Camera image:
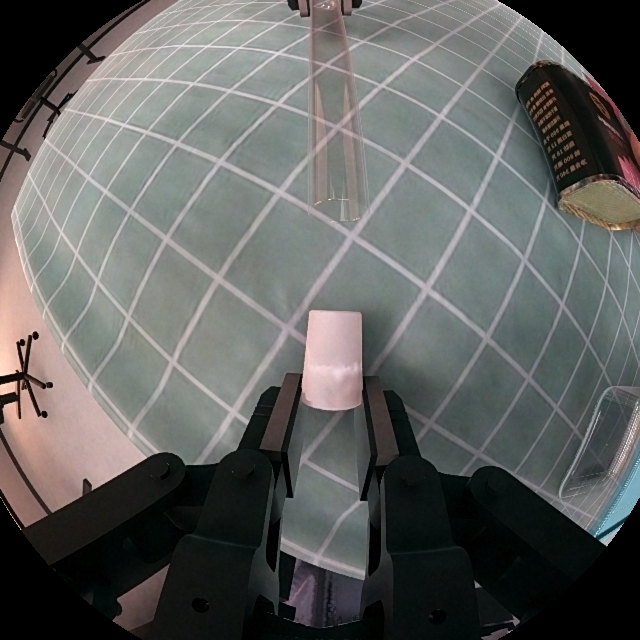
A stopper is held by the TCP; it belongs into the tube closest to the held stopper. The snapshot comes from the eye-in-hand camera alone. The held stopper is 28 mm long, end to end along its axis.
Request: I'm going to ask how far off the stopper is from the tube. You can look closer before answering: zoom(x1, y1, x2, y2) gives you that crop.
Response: zoom(210, 150, 480, 420)
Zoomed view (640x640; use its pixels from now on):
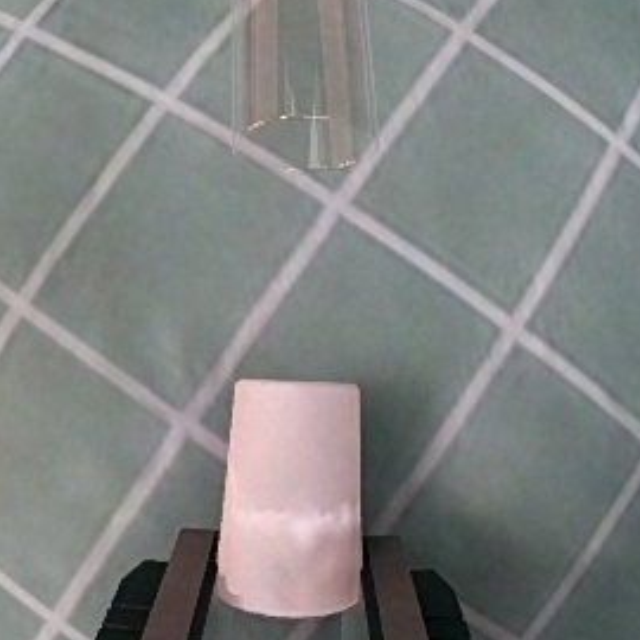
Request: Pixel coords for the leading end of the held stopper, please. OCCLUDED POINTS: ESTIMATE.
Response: (297, 381)
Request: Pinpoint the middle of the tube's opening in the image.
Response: (305, 149)
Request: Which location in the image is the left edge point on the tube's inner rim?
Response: (238, 152)
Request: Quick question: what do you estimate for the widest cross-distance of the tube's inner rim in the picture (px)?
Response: 134 px
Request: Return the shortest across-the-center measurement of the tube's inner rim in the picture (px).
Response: 51 px
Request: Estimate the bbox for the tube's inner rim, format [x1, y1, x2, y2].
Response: [238, 121, 372, 172]
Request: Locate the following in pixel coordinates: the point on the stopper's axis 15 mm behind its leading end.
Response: (292, 497)
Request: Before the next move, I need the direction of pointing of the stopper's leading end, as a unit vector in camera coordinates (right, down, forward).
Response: [0.04, -1.00, -0.02]
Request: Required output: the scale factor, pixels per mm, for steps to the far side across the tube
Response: 2.8
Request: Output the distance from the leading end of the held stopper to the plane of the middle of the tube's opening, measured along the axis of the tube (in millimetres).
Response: 31.3 mm
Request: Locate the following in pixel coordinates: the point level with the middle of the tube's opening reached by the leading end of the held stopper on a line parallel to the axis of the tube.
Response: (292, 150)
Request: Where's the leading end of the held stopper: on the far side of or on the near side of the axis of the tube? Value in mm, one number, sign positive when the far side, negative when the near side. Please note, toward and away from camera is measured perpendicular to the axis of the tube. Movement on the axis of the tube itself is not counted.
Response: 0.3
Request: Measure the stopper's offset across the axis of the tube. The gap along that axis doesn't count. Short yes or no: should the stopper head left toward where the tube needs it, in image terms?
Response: No
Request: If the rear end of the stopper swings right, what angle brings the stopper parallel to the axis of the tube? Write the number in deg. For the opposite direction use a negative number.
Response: 3
